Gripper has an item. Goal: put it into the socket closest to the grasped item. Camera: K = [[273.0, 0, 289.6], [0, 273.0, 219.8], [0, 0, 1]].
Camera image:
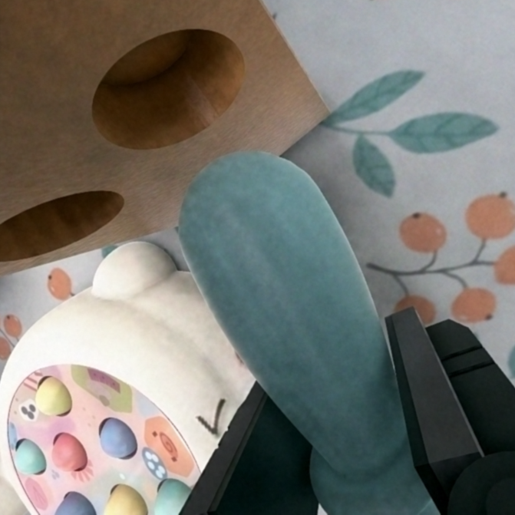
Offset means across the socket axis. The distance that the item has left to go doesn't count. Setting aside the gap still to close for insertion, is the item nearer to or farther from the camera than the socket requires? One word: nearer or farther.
farther
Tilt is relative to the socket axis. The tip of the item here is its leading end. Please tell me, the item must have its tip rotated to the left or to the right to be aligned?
To the left.
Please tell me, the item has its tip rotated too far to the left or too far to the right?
Too far to the right.
